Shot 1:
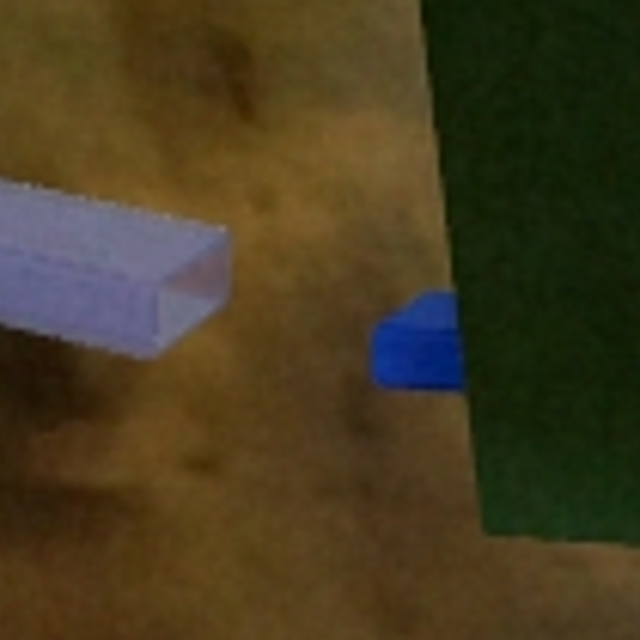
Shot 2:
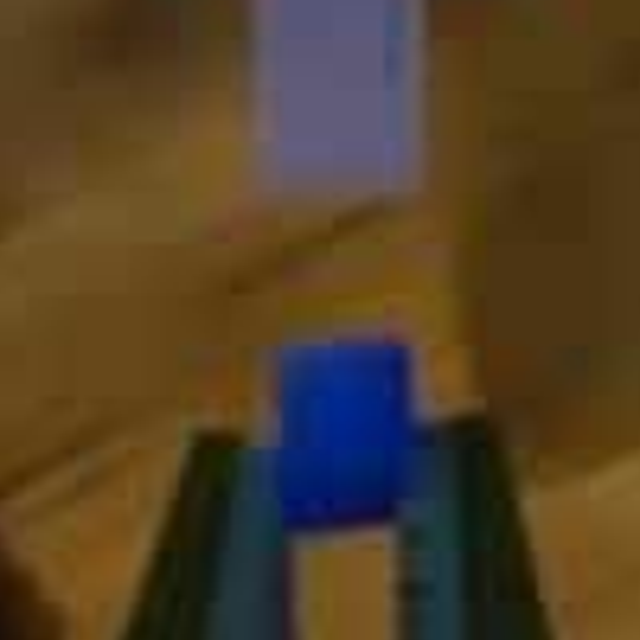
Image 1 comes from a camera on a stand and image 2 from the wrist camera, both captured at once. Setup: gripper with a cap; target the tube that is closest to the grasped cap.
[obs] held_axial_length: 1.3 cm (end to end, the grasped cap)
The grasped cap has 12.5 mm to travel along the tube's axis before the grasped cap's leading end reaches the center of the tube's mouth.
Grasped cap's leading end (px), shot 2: [340, 348]
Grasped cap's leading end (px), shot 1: [399, 337]

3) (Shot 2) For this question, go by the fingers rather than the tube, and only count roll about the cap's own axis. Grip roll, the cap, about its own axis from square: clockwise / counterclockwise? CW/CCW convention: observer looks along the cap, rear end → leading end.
Clockwise
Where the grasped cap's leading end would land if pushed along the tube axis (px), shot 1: [193, 290]
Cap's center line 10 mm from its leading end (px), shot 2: [348, 482]

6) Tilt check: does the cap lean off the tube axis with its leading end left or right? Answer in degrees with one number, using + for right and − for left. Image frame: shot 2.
-3
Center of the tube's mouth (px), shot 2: [337, 184]
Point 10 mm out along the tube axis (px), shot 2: [338, 316]
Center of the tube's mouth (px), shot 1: [192, 294]
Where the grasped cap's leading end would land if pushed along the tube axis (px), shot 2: [339, 185]
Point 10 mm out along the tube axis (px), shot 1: [356, 331]

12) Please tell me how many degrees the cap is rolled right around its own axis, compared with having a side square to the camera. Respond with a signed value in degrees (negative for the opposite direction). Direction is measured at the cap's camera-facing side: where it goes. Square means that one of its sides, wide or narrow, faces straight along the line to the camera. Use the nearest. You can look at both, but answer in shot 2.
+8
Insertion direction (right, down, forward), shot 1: [-0.88, -0.22, 0.42]

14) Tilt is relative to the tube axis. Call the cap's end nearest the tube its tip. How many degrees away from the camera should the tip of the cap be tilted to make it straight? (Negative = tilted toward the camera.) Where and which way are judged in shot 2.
-9°

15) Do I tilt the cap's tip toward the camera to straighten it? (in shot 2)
Yes.
